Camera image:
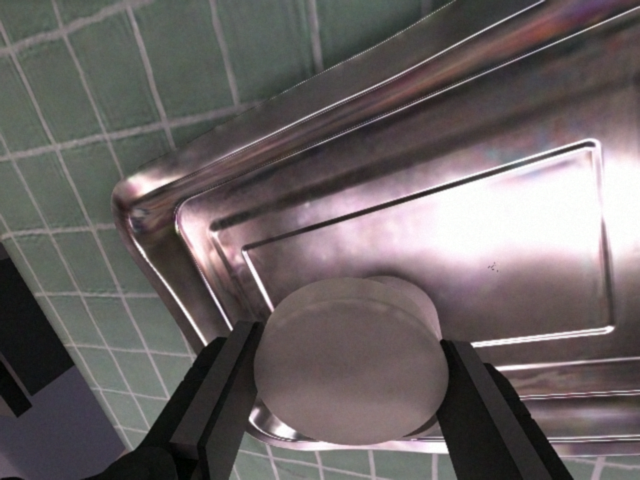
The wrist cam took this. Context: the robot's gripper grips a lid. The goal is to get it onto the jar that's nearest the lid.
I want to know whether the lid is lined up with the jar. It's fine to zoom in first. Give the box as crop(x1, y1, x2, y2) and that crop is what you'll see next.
crop(180, 60, 570, 450)
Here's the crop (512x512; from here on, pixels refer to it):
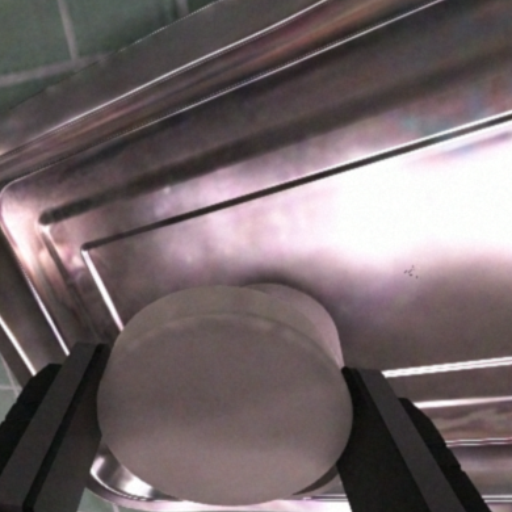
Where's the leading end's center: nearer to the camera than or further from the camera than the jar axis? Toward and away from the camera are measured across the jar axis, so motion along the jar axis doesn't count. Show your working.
Leading end at x=220, y=383, jar at x=260, y=439
Gap along the axis ≈ 5.7 mm
Pushed straight on, it lands at x=223, y=366
Its miss has a component of 62.2 px nearer to the camera
Scale that way ≈ 2.89 px/mm
Offset = 62.2 / 2.89 = 21.5 mm
So: Nearer
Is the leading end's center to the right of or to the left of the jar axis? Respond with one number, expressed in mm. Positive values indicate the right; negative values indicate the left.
-11.8
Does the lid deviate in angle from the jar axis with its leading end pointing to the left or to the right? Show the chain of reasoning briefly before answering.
Leading end at x=220, y=383
10 mm back along its center line: x=220, y=418
If it were straight, that would be at x=212, y=417
The difference has a component of 8.6 px to the right
At about 4.79 px/mm, that's 8.6 / 4.79 = 1.8 mm
Its tail end leans asin(1.8 / 10) = 10° that way, so its leading end points to the left
So: Left
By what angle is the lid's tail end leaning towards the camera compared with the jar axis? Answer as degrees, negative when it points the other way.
1
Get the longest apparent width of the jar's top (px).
181 px
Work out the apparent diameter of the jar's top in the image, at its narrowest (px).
123 px
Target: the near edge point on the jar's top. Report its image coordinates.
x=272, y=372
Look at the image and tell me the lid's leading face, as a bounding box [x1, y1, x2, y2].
[109, 284, 336, 462]
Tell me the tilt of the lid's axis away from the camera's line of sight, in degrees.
44°
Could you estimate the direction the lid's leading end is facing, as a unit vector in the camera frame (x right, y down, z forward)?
[0.08, -0.37, 0.92]
